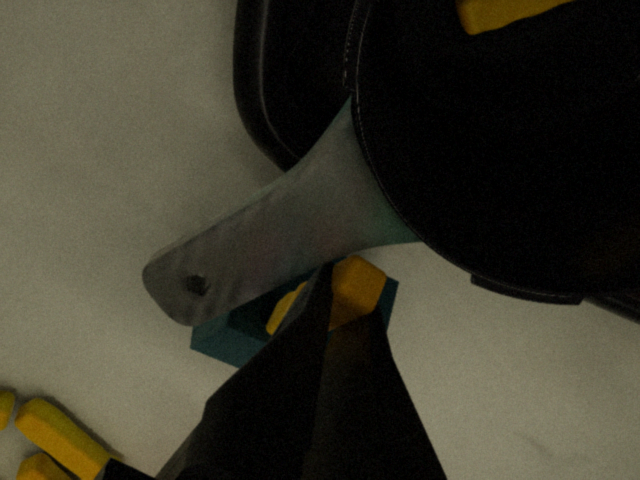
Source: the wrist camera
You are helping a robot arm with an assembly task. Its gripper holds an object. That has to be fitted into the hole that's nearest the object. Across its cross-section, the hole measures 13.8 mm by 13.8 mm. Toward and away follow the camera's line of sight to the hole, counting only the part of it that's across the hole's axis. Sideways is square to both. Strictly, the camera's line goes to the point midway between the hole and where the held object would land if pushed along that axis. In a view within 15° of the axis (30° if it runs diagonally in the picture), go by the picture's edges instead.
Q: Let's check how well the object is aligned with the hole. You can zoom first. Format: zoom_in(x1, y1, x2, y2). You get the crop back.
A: zoom_in(220, 250, 360, 390)
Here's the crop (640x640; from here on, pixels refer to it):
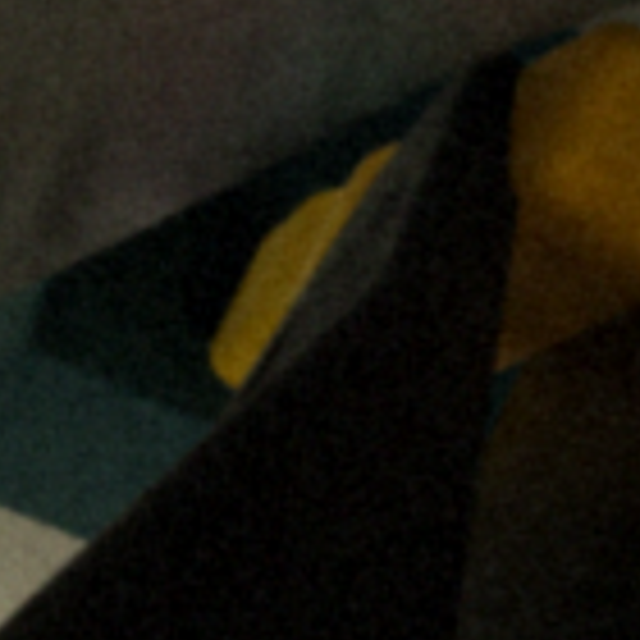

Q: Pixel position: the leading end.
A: [291, 341]

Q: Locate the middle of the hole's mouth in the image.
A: [290, 266]

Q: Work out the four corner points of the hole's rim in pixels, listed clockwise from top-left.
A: [232, 139], [403, 217], [349, 395], [173, 318]

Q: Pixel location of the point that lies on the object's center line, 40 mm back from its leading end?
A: [557, 197]

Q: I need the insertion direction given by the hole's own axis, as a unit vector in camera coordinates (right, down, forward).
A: [-0.43, 0.31, 0.85]

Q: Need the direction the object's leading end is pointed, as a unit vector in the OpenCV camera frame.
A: [-0.43, 0.30, 0.85]

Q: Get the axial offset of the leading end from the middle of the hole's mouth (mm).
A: 2.0 mm

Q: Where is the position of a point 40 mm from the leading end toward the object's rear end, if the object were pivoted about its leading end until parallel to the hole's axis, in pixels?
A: [559, 195]

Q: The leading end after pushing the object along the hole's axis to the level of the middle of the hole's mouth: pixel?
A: [279, 347]

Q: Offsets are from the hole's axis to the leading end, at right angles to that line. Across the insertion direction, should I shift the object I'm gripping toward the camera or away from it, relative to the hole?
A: I should shift it away from the camera.

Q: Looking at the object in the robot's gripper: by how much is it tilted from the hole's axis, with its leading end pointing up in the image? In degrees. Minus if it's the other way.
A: 0

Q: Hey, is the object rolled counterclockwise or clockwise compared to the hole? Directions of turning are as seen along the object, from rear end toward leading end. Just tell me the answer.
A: Clockwise

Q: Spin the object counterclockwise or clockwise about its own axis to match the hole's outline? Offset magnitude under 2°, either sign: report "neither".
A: Counterclockwise

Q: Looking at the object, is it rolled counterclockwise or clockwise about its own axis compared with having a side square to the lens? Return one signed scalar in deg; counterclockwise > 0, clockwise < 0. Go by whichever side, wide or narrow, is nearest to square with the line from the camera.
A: +33
